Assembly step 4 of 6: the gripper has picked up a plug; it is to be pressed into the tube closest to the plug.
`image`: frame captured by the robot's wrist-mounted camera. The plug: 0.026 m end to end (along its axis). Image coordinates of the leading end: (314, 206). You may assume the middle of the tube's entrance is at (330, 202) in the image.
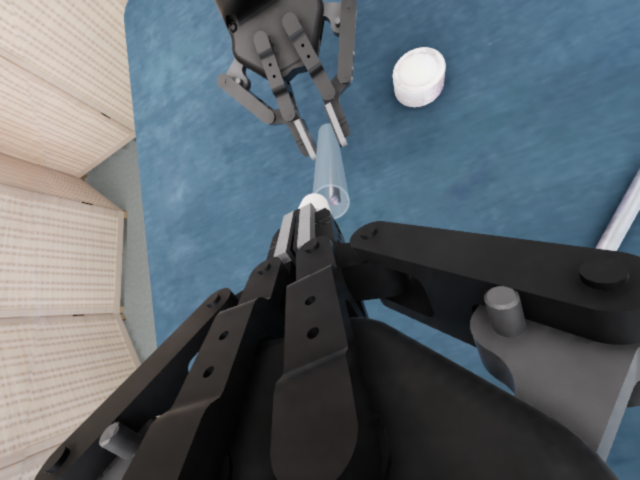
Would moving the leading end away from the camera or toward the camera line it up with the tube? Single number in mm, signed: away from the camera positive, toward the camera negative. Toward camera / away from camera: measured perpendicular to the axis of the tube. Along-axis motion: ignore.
-1.3

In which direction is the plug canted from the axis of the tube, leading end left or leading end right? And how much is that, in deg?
0 degrees
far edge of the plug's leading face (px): (314, 218)
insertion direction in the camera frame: [0.01, -0.51, 0.86]
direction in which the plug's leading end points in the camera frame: [0.01, -0.49, 0.87]
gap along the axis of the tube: 1.7 mm
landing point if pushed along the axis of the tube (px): (314, 204)
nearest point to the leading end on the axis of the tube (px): (330, 204)
